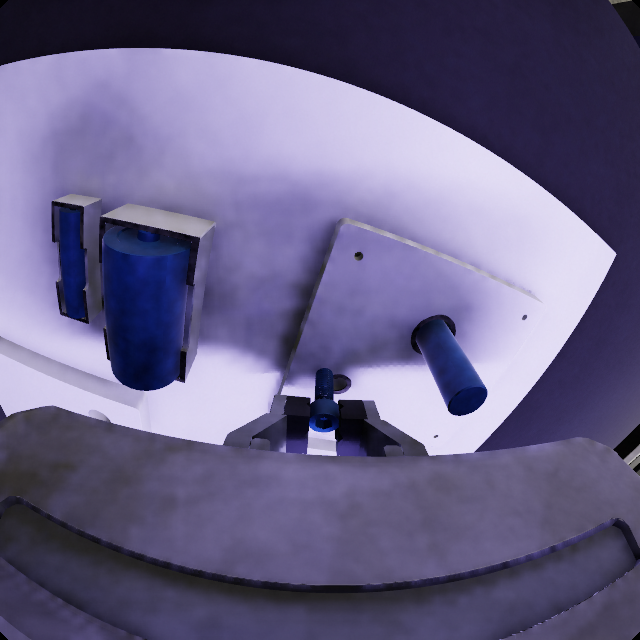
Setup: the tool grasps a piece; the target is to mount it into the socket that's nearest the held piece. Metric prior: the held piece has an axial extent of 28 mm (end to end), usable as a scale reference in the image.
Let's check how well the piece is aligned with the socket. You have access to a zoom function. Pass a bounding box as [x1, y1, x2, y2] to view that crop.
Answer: [260, 330, 360, 430]
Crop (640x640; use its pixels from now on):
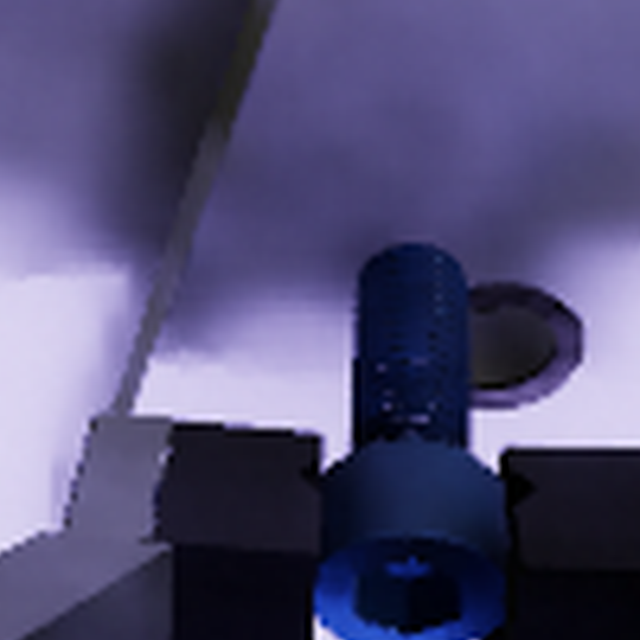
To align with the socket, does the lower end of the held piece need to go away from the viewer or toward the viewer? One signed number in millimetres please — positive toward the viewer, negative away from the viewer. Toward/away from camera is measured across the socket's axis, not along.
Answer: -8
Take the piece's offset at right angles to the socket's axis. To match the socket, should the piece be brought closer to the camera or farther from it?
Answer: Farther
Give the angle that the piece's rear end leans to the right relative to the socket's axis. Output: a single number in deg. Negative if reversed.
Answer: -4
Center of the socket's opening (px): (496, 348)
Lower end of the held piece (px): (412, 285)
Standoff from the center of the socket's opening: 1 mm
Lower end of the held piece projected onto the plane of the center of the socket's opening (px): (412, 279)
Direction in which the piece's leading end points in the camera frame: [0.02, -0.55, 0.84]
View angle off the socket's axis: 45 degrees
